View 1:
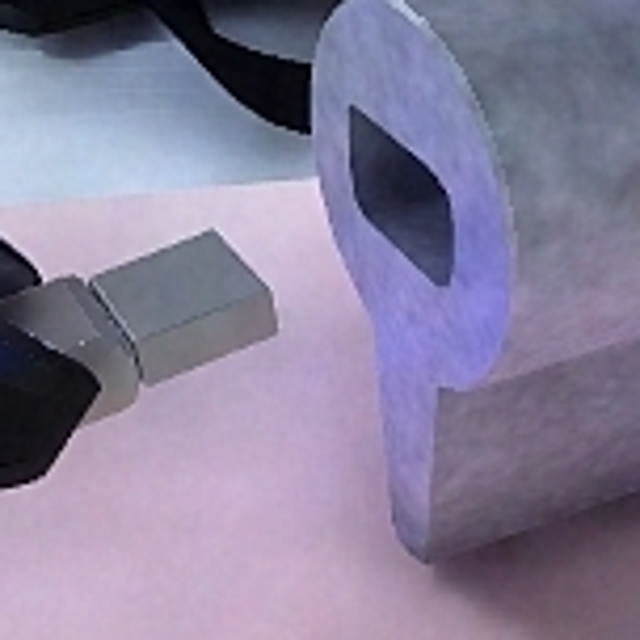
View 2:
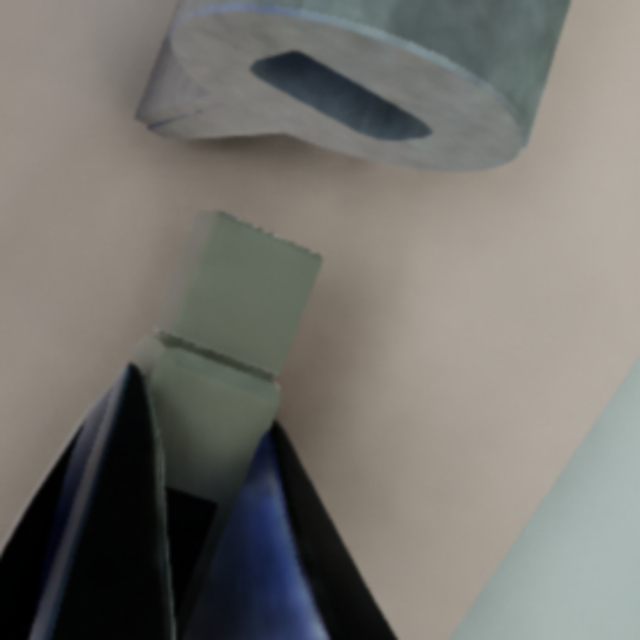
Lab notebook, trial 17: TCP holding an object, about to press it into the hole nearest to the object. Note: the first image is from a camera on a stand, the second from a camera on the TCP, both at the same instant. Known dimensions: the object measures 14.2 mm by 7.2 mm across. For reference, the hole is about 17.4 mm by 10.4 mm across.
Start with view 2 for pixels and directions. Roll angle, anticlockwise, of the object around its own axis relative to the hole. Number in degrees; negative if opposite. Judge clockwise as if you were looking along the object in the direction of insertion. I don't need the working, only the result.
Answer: 2
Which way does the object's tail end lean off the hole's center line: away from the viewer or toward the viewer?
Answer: Away
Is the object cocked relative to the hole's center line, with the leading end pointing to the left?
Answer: No
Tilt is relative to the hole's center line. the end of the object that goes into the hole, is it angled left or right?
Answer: right
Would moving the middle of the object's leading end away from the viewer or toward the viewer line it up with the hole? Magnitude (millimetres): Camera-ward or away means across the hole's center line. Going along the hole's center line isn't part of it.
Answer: Toward, 3.1 mm
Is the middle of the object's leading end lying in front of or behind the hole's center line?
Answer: Behind
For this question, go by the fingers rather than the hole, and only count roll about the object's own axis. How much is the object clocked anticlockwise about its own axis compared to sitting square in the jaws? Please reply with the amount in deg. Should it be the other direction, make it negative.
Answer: -1
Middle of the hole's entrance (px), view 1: [398, 197]
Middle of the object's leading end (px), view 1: [247, 278]
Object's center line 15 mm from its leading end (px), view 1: [80, 345]
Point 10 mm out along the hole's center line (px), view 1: [287, 230]
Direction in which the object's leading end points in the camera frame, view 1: [0.92, -0.37, 0.14]
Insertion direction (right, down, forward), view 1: [0.94, -0.29, 0.17]
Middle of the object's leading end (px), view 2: [262, 231]
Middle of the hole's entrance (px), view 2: [340, 100]
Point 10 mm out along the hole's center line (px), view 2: [306, 200]
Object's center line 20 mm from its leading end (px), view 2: [183, 436]
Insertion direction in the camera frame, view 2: [0.34, -0.92, 0.19]
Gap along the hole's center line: 13.4 mm
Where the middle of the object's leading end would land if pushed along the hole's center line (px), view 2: [307, 100]
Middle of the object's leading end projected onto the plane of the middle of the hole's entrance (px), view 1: [393, 234]
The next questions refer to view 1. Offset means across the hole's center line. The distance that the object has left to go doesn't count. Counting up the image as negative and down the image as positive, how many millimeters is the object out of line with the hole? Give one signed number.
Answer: +2.9 mm
